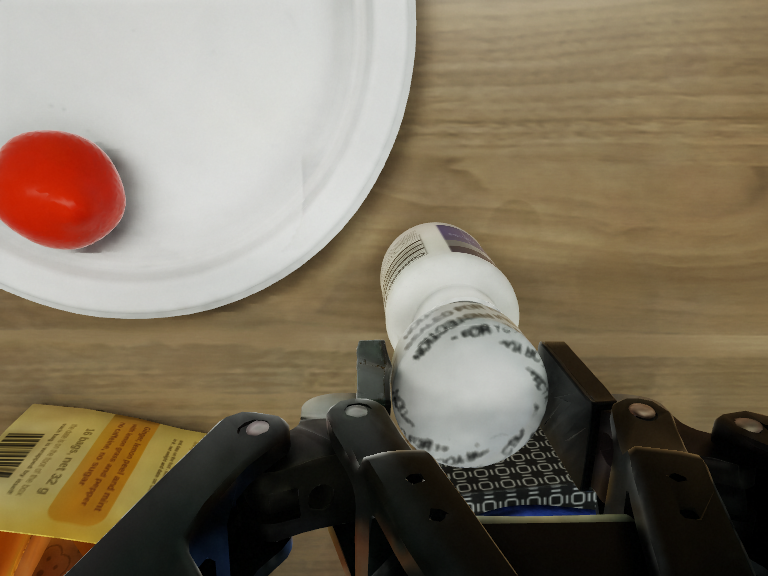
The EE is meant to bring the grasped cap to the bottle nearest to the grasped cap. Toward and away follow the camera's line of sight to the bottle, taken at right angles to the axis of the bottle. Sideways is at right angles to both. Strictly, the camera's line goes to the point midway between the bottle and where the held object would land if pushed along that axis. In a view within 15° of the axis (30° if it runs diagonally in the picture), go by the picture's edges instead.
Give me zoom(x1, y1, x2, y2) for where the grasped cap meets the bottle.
zoom(350, 220, 620, 490)
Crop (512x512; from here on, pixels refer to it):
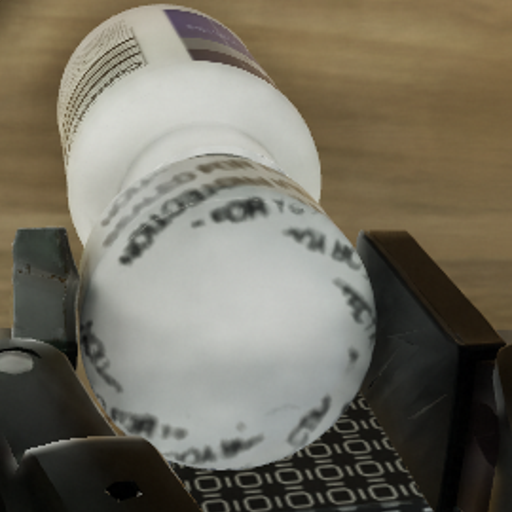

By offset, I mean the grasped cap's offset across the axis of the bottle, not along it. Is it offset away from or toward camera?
Toward
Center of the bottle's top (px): x=214, y=234
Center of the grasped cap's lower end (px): x=210, y=283
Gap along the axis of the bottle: 29.5 mm
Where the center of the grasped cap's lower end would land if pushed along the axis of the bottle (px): x=182, y=208
